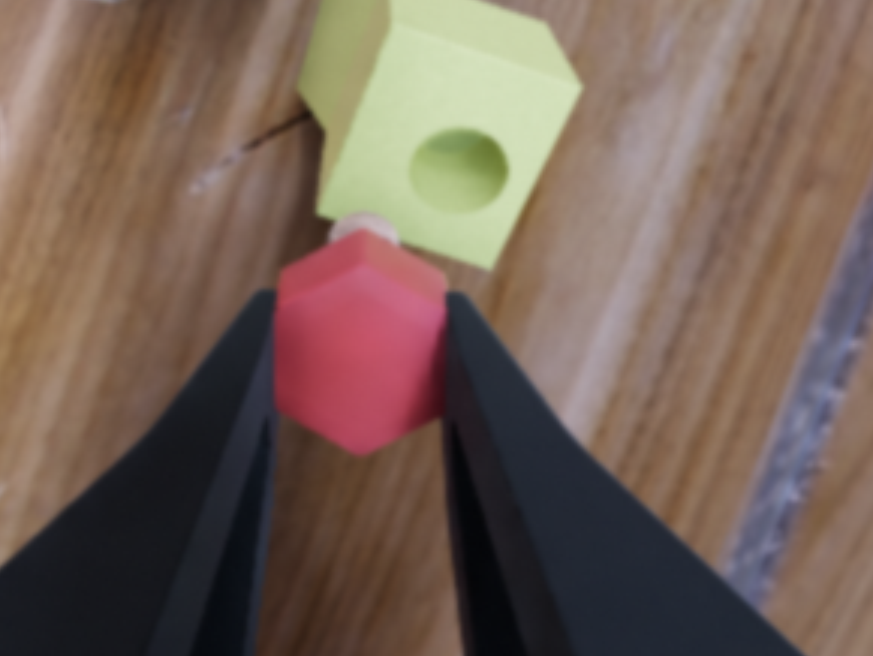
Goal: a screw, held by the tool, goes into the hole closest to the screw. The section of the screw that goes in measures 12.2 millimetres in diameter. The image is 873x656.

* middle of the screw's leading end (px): [363, 244]
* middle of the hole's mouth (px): [458, 171]
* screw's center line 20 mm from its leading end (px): [362, 307]
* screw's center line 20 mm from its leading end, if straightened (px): [361, 332]
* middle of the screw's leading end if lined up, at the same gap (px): [461, 187]
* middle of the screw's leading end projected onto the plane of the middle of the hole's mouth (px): [364, 227]
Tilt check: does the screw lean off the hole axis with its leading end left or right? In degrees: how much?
2 degrees left
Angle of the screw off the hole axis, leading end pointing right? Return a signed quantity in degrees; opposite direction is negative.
-2
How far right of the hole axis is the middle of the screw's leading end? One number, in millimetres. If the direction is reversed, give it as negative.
-16.7
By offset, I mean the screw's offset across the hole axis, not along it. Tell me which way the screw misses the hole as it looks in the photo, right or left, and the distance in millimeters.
Left, 16.7 millimeters
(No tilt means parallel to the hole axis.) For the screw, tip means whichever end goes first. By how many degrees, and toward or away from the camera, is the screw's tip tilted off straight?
12 degrees, away from the camera.
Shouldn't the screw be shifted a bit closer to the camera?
Yes
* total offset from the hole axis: 19.4 mm
